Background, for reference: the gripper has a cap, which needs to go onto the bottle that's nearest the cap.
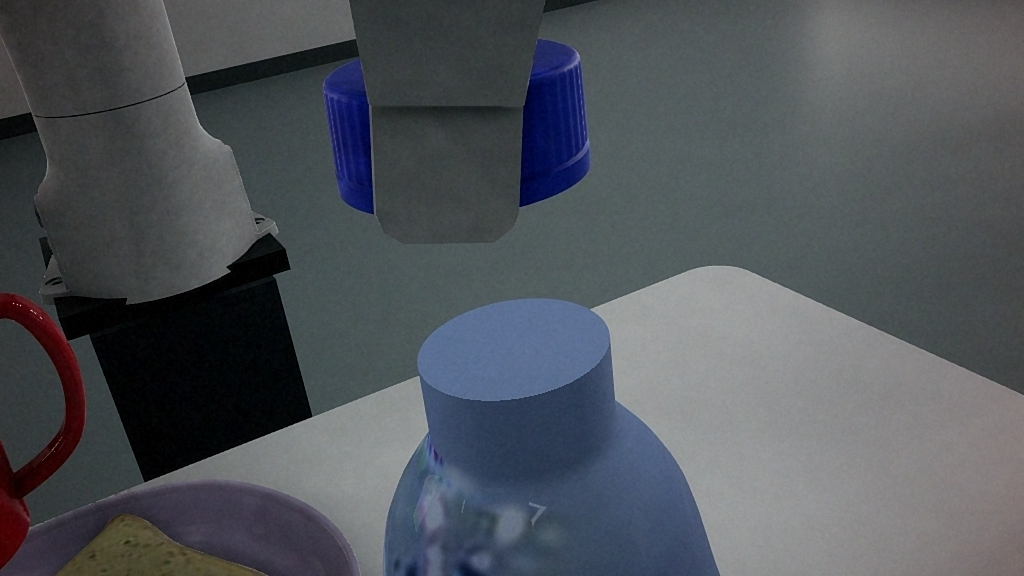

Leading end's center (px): [464, 173]
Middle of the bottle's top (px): [513, 344]
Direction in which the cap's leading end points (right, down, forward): [0.09, 0.90, 0.43]
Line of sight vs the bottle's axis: 60°
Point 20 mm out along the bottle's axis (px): [498, 240]
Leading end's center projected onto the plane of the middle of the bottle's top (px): [492, 347]
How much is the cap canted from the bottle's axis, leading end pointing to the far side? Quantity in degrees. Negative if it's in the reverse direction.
-1
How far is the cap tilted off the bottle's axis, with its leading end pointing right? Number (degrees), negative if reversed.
-2
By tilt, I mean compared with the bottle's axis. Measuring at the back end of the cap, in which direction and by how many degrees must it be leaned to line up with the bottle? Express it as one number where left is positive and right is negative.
+2°
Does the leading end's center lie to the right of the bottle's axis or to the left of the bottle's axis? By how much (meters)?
Left, 0.0038 m
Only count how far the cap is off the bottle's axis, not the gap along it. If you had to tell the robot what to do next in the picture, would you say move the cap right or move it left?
I'd say move it right.
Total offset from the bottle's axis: 0.0038 m
